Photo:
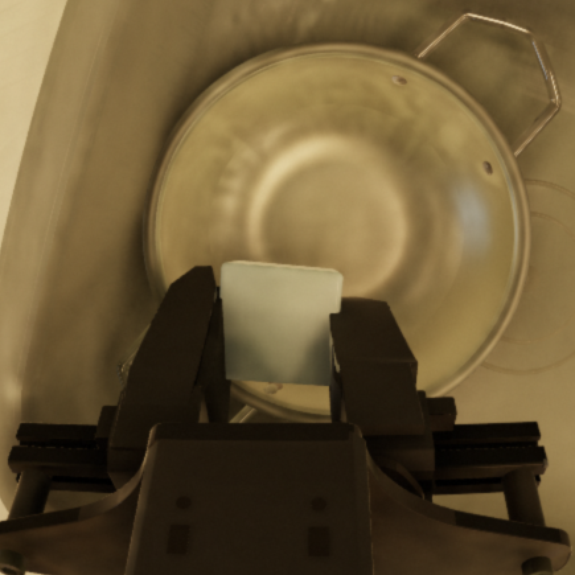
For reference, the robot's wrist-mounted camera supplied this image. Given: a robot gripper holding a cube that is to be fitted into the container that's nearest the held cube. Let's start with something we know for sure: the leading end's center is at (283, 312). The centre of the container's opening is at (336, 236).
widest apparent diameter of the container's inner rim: 363 px
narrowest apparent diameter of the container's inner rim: 359 px
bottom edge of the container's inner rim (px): (333, 414)
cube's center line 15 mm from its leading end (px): (280, 320)
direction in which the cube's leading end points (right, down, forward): [0.06, -0.12, 0.99]
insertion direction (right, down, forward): [0.08, -0.18, 0.98]
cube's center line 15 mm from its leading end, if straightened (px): (279, 324)
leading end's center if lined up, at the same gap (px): (337, 238)
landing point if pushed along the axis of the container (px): (284, 307)
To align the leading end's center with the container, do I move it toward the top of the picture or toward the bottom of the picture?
up
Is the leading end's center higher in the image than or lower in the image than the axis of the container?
lower
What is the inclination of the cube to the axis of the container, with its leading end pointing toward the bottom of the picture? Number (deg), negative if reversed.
4
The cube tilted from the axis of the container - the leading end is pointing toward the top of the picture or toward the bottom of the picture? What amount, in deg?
4° down
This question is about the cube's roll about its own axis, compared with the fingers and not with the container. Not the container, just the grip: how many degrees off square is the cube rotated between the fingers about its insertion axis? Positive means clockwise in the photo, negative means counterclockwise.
5°
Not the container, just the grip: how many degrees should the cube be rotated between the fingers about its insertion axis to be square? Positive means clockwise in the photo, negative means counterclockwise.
-5°
